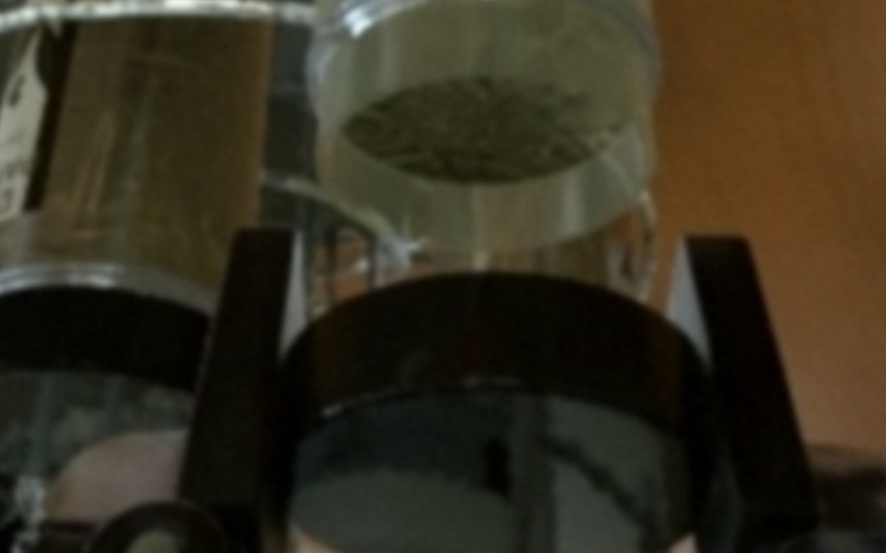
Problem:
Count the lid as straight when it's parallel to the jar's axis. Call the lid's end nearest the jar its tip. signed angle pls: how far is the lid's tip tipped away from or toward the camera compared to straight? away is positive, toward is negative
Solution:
+7°
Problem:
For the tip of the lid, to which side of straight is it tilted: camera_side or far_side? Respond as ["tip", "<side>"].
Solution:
["tip", "far_side"]
